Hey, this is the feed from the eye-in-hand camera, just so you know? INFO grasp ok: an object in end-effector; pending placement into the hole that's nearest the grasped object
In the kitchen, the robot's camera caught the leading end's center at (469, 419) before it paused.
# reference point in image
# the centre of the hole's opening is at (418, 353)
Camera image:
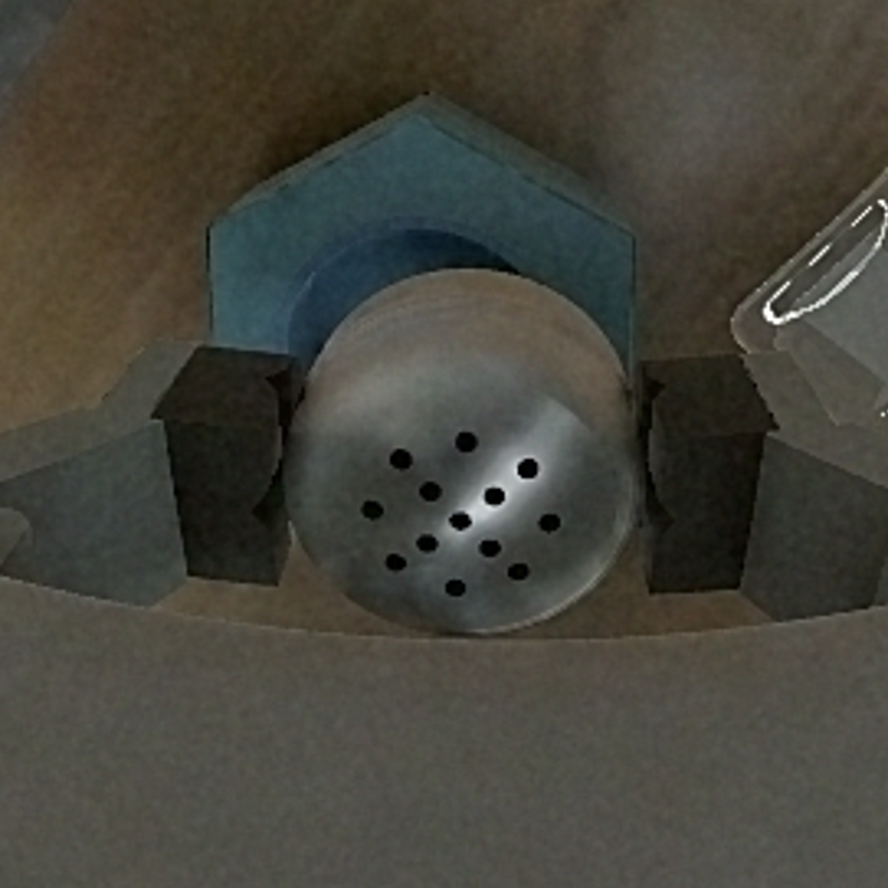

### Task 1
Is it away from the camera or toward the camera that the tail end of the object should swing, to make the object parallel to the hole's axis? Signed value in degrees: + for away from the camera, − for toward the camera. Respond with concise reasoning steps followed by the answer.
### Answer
If it were straight, the object would be seen about 26° from end-on
It's seen about 22° from end-on
Its tail end leans 26 - 22 = 4° toward the camera, so its leading end points away from the camera
=> 4
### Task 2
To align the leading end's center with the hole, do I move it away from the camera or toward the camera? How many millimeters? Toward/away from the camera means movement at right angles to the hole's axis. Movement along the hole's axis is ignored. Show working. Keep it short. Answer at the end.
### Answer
Leading end at (469, 419), hole at (418, 353)
Gap along the axis ≈ 24.7 mm
Pushed straight in, it lands at (472, 336)
Its miss has a component of 23.7 px toward the camera
Scale that way ≈ 7.11 px/mm
Offset = 23.7 / 7.11 = 3.3 mm
=> 3.3 mm away
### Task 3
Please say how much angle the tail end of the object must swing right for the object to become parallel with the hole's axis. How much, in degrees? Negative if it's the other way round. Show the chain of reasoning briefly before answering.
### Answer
Leading end at (469, 419)
20 mm back along its center line: (461, 507)
If it were straight, that would be at (464, 520)
The difference has a component of 4.4 px left
At about 12.36 px/mm, that's 4.4 / 12.36 = 0.4 mm
Its tail end leans asin(0.4 / 20) = 1° that way, so its leading end points right
=> 1
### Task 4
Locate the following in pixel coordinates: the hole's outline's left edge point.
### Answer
(288, 333)
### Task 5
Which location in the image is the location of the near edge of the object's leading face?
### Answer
(488, 270)
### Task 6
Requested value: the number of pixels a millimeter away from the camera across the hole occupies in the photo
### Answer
7.0
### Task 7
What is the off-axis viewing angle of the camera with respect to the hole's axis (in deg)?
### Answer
22
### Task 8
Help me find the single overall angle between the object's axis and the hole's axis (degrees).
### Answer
4
